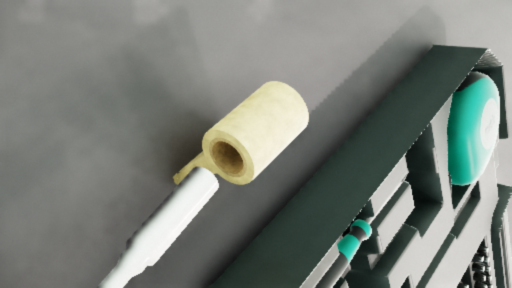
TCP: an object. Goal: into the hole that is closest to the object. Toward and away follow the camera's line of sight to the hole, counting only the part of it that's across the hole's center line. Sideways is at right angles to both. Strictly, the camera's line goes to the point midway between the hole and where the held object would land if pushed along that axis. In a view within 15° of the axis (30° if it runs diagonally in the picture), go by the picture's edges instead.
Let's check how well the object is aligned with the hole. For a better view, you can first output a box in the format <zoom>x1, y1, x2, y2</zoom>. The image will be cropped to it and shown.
<zoom>110, 100, 280, 270</zoom>
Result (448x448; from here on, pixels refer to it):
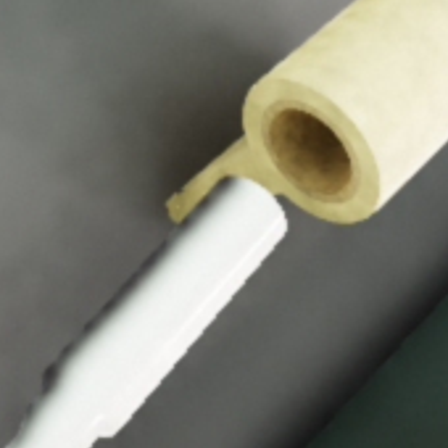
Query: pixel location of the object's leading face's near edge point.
(268, 191)
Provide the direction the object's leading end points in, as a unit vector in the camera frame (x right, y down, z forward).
[0.50, -0.60, 0.62]
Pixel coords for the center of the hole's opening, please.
(310, 152)
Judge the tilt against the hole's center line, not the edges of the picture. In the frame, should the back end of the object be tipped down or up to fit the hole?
up
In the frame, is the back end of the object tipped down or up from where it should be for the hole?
down
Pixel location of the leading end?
(250, 207)
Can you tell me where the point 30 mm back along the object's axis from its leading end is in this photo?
(92, 388)
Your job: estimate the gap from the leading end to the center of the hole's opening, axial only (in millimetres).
10 mm
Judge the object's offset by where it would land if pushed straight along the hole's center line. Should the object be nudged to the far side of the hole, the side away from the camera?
No
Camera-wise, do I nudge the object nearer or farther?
nearer
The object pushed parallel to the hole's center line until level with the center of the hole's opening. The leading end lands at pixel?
(301, 162)
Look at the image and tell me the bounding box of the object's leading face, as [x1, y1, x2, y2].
[215, 174, 286, 240]
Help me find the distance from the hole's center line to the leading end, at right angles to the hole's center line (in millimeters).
3 mm
